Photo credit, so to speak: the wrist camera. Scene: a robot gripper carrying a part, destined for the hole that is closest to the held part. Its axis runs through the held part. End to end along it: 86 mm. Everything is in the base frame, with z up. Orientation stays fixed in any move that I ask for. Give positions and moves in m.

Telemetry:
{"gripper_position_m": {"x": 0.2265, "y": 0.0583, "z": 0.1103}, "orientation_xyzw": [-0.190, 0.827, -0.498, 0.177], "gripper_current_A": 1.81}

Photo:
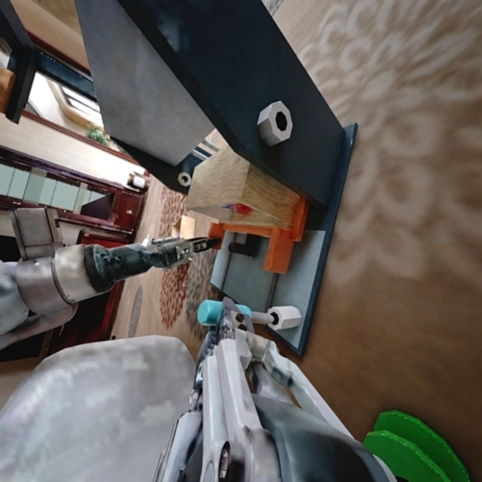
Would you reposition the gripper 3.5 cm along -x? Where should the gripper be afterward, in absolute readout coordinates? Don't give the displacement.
{"x": 0.1915, "y": 0.0583, "z": 0.1103}
